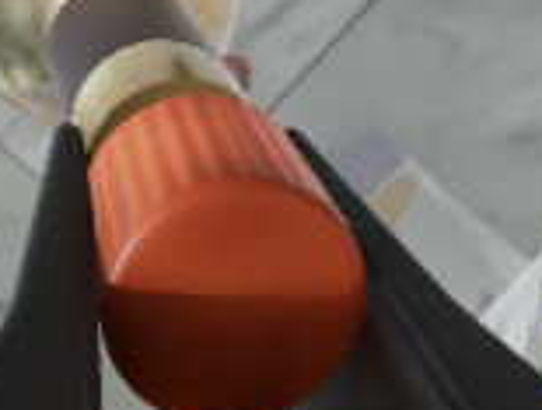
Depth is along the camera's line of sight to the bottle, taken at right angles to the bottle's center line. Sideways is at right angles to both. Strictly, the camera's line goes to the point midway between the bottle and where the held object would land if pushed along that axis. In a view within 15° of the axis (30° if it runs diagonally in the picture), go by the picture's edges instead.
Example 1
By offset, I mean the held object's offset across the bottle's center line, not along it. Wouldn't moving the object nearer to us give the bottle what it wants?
Yes

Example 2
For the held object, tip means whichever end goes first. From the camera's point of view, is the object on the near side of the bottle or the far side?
The far side.
